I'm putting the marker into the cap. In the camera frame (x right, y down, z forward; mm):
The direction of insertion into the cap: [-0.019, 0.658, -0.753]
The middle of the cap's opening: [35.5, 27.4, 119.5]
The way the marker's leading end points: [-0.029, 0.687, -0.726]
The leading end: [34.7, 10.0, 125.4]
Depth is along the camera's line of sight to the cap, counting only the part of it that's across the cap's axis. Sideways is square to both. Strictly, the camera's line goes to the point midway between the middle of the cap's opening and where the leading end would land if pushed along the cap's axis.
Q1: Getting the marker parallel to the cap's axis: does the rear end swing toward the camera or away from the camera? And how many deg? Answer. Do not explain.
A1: away, 2 deg

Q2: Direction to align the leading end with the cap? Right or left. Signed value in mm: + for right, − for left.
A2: -2.0

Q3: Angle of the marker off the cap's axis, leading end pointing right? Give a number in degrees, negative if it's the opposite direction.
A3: -1

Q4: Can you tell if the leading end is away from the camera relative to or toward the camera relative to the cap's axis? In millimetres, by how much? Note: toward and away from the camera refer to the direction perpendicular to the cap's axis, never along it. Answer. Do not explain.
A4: toward, 9.1 mm
